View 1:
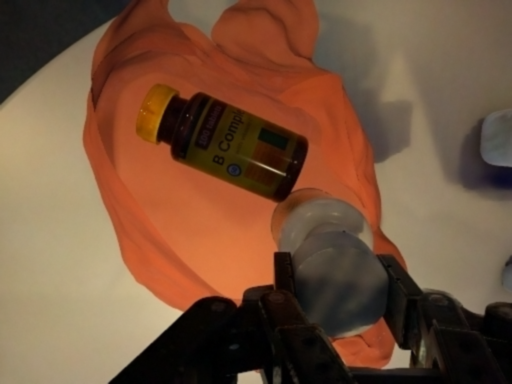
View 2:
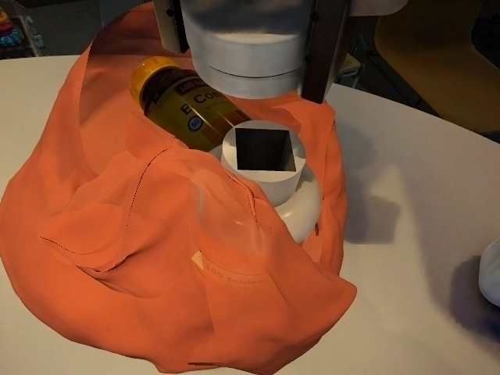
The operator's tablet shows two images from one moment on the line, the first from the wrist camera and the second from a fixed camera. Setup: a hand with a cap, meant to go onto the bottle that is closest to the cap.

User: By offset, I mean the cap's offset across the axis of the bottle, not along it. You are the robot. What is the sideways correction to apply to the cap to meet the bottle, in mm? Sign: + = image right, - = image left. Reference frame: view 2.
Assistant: +8.9 mm

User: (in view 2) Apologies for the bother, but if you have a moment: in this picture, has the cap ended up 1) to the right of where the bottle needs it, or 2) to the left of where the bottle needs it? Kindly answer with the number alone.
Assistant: 2

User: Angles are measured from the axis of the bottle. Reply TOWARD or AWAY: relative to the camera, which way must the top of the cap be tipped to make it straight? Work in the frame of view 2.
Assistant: AWAY

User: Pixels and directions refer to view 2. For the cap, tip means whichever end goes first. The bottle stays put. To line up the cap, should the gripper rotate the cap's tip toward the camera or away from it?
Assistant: Rotate the tip 8° toward the camera.

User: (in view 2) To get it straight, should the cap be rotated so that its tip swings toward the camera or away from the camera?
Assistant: Toward the camera

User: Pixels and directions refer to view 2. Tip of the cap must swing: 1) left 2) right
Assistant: 1

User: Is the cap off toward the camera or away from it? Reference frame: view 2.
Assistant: away

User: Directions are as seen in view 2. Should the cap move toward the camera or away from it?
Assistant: toward
